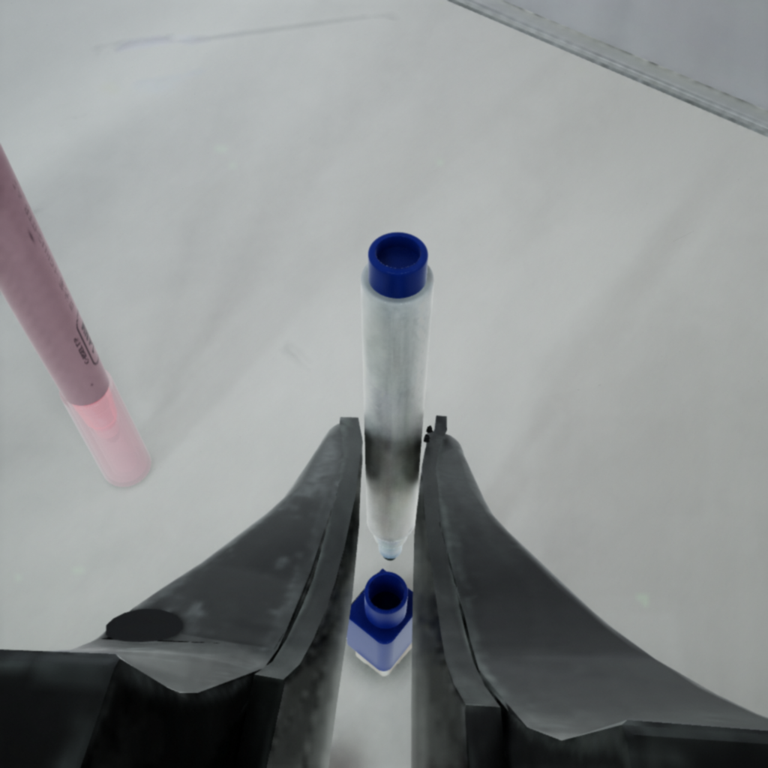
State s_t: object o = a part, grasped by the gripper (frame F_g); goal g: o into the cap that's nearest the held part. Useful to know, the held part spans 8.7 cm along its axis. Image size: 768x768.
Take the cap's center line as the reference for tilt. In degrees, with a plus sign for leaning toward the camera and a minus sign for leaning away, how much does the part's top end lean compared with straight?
-4°
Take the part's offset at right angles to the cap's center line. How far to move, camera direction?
6 mm toward the camera.
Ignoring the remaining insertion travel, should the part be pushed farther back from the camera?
No.
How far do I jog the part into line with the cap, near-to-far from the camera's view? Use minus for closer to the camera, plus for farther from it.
-6 mm
